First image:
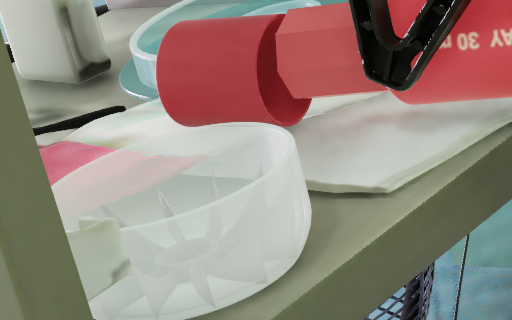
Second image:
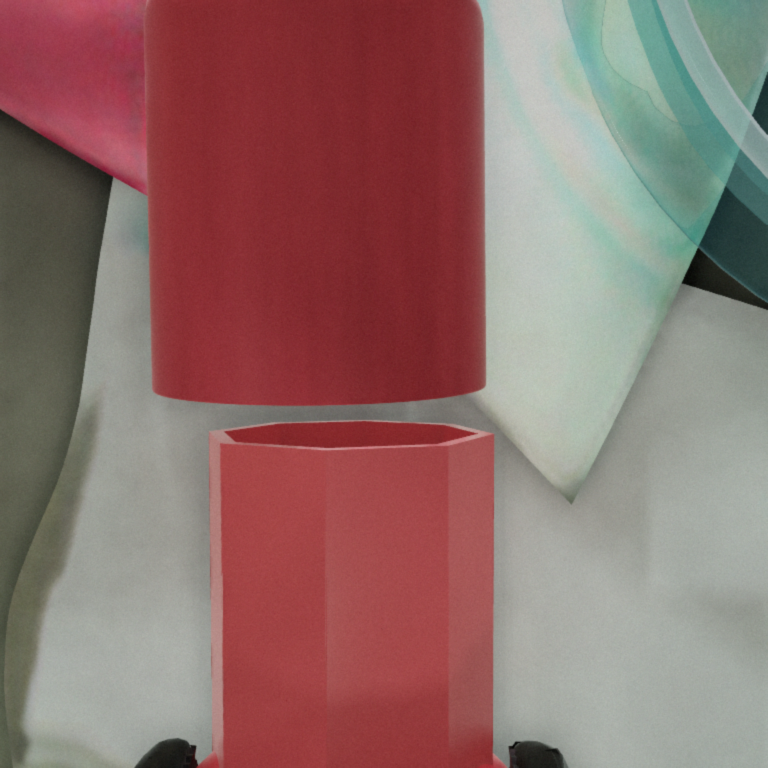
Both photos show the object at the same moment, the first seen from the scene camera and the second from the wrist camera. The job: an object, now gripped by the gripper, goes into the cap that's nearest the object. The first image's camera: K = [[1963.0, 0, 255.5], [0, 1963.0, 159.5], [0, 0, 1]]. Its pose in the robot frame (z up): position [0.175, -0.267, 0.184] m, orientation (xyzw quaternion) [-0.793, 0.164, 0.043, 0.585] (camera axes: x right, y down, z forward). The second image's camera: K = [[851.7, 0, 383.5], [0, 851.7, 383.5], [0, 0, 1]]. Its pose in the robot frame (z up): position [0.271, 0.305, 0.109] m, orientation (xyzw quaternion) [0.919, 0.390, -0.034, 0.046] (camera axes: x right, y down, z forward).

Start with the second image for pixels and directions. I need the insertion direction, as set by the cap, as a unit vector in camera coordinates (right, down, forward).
[-0.01, -1.00, -0.10]

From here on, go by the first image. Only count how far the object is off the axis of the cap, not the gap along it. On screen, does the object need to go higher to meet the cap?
No

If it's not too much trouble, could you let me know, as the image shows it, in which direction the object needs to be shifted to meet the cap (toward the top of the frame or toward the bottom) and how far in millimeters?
Toward the bottom of the frame, 4.7 mm

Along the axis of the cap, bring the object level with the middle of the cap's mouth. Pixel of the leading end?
x=288, y=54

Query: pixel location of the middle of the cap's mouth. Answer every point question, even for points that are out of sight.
x=286, y=70

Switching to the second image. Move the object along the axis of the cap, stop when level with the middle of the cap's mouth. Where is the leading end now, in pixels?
x=348, y=389

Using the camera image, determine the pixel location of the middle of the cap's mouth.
x=321, y=385

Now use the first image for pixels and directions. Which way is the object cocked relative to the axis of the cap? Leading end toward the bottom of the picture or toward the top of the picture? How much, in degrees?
Down, 3 degrees

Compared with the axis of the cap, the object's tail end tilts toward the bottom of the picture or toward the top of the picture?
Up

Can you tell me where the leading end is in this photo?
x=301, y=54

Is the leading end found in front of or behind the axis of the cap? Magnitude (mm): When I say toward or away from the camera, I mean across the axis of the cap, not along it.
Behind, 1.8 mm

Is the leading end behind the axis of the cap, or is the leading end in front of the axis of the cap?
Behind

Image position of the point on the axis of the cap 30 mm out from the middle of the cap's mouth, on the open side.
x=373, y=67

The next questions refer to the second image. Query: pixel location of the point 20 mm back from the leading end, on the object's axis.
x=349, y=631

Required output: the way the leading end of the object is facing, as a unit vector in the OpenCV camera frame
[0.00, -1.00, -0.05]

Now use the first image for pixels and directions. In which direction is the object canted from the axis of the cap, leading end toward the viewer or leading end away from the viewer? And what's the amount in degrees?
Away, 1 degree

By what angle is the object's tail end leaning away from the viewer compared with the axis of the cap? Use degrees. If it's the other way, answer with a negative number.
-1

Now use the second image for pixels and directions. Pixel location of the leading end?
x=349, y=432

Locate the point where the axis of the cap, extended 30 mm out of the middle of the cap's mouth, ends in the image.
x=326, y=664

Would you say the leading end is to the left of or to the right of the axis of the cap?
Right
